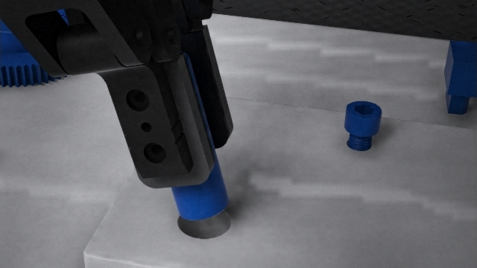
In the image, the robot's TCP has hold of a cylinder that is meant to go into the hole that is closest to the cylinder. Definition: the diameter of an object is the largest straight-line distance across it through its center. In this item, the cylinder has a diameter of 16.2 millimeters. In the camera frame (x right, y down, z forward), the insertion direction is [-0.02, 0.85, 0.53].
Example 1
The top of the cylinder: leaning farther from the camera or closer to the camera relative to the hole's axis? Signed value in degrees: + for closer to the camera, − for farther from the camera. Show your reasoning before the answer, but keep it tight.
Lower end at (204, 206)
10 mm back along its center line: (196, 179)
If it were straight, that would be at (204, 180)
The difference has a component of 2.5 px farther from the camera
At about 1.9 px/mm, that's 2.5 / 1.9 = 1.3 mm
Its top leans asin(1.3 / 10) = 7° that way, so its lower end points closer to the camera
So: -7
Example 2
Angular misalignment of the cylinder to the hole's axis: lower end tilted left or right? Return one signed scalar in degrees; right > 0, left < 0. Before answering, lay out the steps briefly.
Lower end at (204, 206)
10 mm back along its center line: (196, 179)
If it were straight, that would be at (204, 180)
The difference has a component of 8.2 px left
At about 3.28 px/mm, that's 8.2 / 3.28 = 2.5 mm
Its top leans asin(2.5 / 10) = 14° that way, so its lower end points right
So: +14
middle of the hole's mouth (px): (204, 221)
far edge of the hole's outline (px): (204, 205)
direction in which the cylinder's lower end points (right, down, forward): [0.23, 0.88, 0.41]
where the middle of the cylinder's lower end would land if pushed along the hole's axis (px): (204, 222)
